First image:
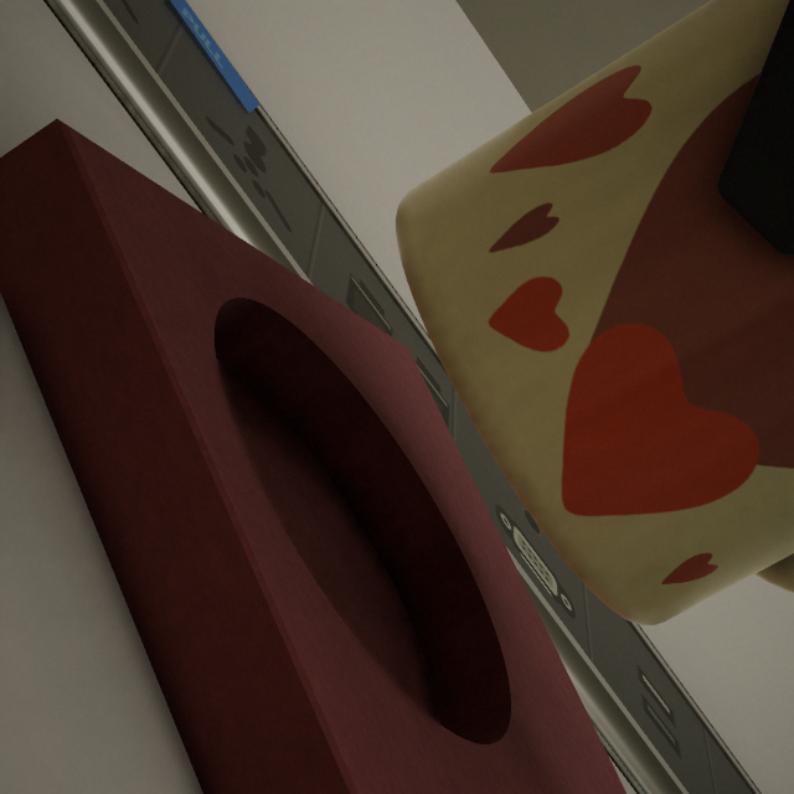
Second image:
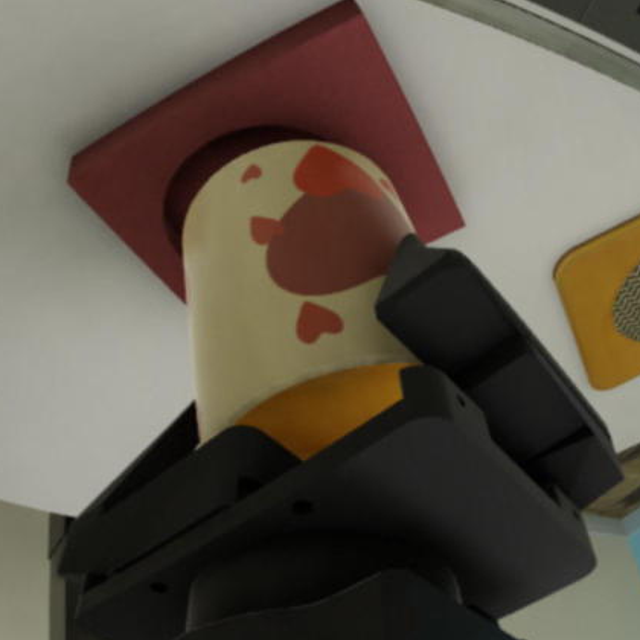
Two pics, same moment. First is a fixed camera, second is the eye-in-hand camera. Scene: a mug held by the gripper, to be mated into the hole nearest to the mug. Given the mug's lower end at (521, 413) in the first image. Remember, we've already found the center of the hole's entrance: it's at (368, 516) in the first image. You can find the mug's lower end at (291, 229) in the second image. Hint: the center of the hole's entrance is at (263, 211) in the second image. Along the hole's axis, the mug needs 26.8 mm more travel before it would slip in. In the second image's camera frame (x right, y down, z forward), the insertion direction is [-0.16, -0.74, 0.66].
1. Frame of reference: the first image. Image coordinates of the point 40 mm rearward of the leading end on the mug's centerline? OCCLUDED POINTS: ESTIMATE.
(738, 288)
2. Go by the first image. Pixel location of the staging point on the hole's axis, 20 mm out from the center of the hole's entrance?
(473, 451)
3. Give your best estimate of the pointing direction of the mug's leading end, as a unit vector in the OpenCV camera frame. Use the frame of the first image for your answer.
[-0.84, 0.49, 0.23]
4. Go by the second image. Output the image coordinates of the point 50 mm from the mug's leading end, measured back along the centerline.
(318, 329)
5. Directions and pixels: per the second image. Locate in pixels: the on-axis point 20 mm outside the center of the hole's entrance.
(268, 243)
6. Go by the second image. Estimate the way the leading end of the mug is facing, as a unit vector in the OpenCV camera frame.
[-0.19, -0.74, 0.65]
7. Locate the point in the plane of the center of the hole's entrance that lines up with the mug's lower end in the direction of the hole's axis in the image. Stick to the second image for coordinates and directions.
(282, 187)
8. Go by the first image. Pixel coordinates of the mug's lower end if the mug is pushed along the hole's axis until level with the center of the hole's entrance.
(384, 498)
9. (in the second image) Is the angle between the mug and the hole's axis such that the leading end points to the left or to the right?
left
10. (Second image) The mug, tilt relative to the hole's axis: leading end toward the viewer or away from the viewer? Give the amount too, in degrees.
toward, 1 deg
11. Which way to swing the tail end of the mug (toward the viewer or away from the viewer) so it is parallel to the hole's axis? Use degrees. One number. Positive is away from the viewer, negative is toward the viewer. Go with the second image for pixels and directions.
-1
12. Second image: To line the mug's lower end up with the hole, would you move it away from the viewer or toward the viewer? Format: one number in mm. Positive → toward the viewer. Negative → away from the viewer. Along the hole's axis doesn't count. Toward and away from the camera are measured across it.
-10.2
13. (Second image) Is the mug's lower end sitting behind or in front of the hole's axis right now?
in front
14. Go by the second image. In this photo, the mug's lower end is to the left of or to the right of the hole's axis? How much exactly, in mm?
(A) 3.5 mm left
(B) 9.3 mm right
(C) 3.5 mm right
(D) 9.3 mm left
B
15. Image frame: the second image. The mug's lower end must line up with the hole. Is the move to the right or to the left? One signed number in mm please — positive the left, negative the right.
9.3
